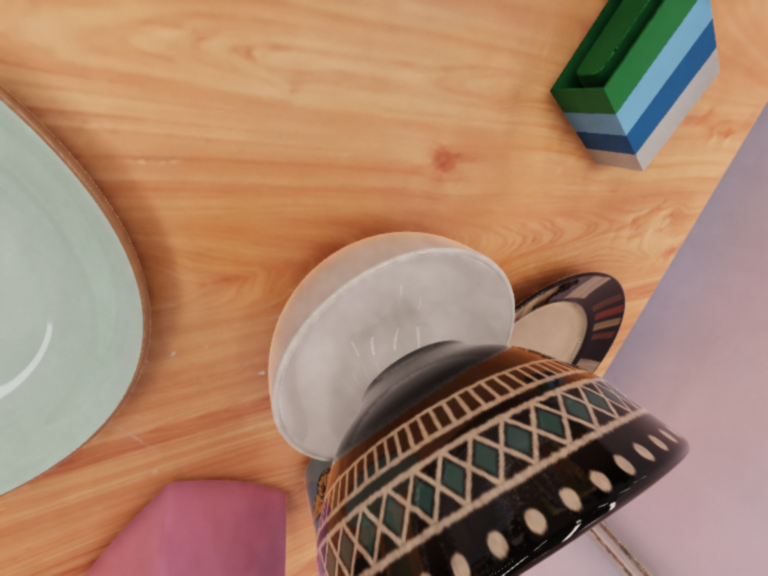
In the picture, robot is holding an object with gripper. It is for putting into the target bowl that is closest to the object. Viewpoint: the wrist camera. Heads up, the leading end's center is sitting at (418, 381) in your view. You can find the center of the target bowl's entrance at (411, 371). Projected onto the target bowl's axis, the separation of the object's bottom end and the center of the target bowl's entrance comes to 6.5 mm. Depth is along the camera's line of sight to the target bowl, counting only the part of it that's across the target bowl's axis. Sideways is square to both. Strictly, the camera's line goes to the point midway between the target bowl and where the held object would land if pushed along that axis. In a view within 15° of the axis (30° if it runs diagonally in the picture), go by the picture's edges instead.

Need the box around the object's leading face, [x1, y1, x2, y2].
[359, 338, 473, 418]
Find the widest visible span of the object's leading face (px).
128 px
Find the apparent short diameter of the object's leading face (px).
54 px
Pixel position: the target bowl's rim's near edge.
(352, 287)
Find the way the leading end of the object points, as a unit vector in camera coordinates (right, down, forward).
[-0.39, -0.64, 0.66]
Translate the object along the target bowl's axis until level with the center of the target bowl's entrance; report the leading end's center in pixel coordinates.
(411, 371)
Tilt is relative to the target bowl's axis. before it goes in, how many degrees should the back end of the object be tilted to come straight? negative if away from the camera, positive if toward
+9.6°
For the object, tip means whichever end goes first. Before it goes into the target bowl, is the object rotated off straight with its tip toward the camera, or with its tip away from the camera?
It's rotated with its tip toward the camera.
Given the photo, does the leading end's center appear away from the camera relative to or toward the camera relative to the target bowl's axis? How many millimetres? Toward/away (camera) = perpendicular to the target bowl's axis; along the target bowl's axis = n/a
Toward, 0.4 mm
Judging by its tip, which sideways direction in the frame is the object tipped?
Right
